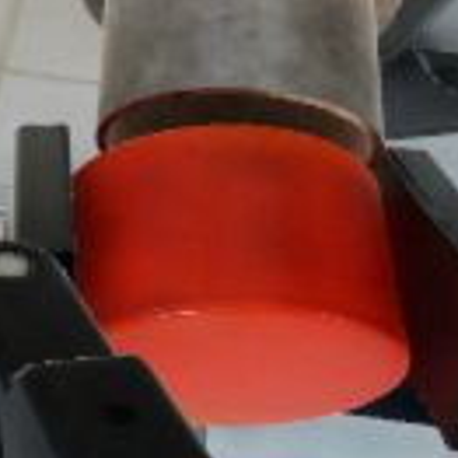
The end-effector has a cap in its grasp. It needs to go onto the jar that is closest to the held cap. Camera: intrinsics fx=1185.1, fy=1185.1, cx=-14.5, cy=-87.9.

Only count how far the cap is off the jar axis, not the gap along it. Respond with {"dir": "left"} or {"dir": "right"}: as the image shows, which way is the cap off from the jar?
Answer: {"dir": "left"}
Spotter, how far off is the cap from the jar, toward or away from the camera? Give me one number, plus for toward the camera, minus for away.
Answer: -7.7 mm
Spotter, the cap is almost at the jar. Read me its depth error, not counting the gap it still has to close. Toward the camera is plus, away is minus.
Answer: -7.7 mm
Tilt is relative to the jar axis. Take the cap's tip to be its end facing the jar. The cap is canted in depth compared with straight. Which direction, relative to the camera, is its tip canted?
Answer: Away from the camera
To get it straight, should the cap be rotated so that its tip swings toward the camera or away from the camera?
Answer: Toward the camera
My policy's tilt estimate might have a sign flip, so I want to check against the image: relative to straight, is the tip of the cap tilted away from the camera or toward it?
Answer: The tip is tilted away from the camera.
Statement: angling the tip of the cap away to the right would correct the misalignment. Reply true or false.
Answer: true
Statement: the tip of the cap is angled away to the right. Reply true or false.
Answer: false
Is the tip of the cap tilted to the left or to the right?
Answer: The tip is tilted to the left.
